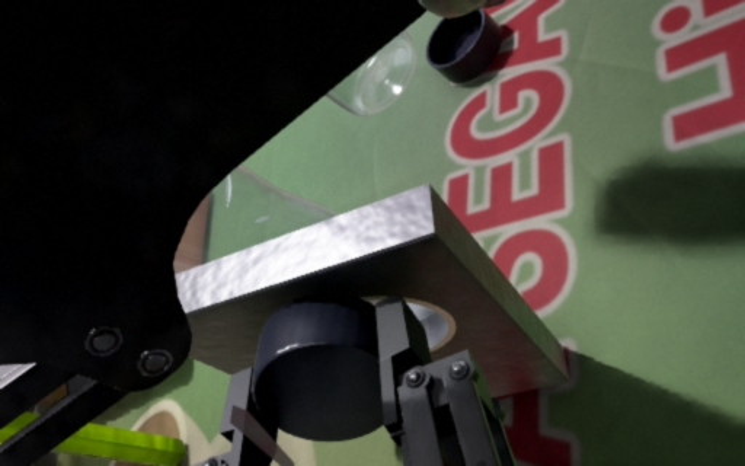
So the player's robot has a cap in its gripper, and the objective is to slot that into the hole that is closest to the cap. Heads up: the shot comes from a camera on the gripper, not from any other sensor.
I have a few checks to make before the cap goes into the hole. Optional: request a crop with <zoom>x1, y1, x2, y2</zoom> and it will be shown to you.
<zoom>140, 56, 550, 466</zoom>
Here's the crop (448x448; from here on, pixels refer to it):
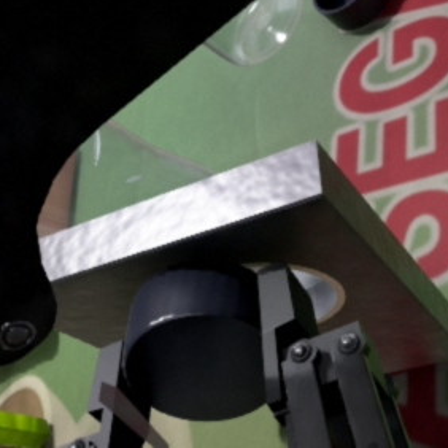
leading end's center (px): (208, 318)
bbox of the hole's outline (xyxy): [174, 267, 337, 333]
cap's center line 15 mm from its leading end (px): (206, 362)
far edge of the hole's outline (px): (254, 333)
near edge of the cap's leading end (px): (205, 259)
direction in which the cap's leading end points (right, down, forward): [-0.02, -0.57, 0.82]
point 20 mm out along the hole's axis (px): (258, 373)
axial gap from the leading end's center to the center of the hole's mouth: 8.2 mm
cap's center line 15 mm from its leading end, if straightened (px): (208, 374)
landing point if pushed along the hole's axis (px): (208, 289)
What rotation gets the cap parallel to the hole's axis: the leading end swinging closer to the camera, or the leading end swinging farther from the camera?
closer
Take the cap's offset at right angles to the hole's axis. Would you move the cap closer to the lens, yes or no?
No
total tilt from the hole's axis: 22 degrees
